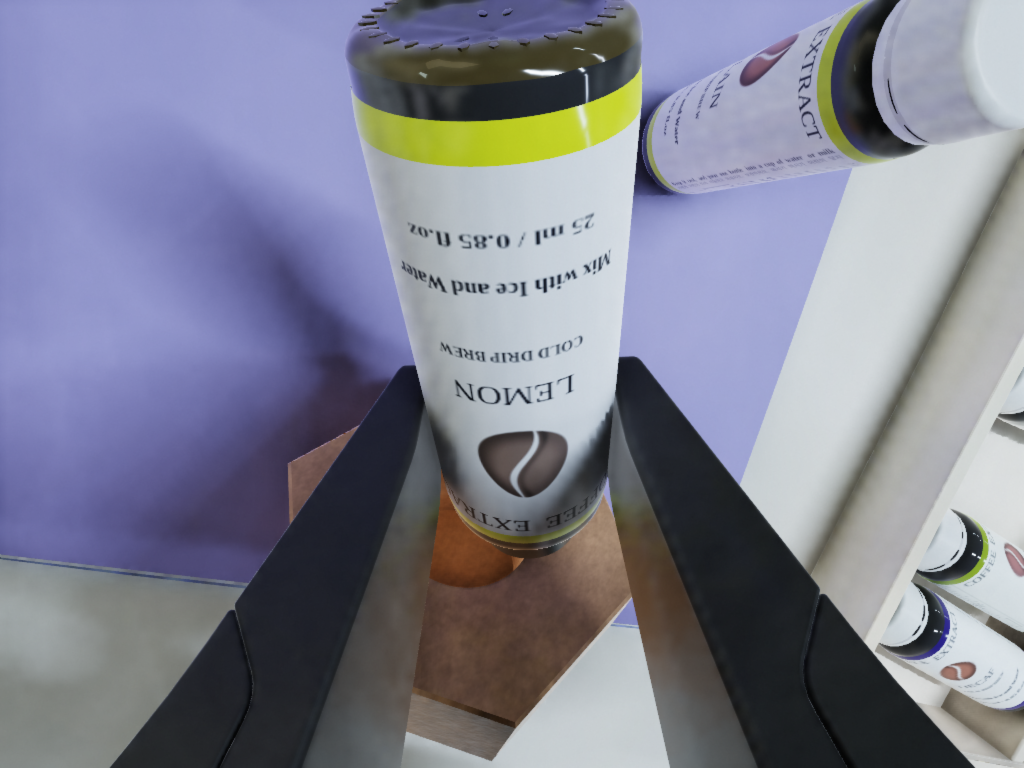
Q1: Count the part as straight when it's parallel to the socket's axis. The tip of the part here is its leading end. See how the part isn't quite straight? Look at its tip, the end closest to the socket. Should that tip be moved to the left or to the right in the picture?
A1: Left

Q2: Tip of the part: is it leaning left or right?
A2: Right.

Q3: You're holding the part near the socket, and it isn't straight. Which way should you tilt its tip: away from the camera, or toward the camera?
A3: toward

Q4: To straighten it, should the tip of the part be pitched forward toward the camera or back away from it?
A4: The tip should be pitched forward toward the camera.

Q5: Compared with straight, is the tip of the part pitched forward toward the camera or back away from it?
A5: The tip is pitched back away from the camera.

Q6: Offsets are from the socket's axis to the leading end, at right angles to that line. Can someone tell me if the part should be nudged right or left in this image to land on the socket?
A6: It should be nudged left.

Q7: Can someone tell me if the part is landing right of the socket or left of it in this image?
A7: It's landing right of it.

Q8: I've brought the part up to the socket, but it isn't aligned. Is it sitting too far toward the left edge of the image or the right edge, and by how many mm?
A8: The right edge, 9.9 mm

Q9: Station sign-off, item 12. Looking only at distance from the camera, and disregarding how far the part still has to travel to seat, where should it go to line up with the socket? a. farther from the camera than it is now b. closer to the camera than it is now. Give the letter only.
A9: a

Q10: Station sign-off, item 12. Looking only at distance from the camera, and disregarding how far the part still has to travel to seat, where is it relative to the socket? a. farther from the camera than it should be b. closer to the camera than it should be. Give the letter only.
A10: b

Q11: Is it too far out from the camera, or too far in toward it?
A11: Too far in toward the camera, 2.9 mm.
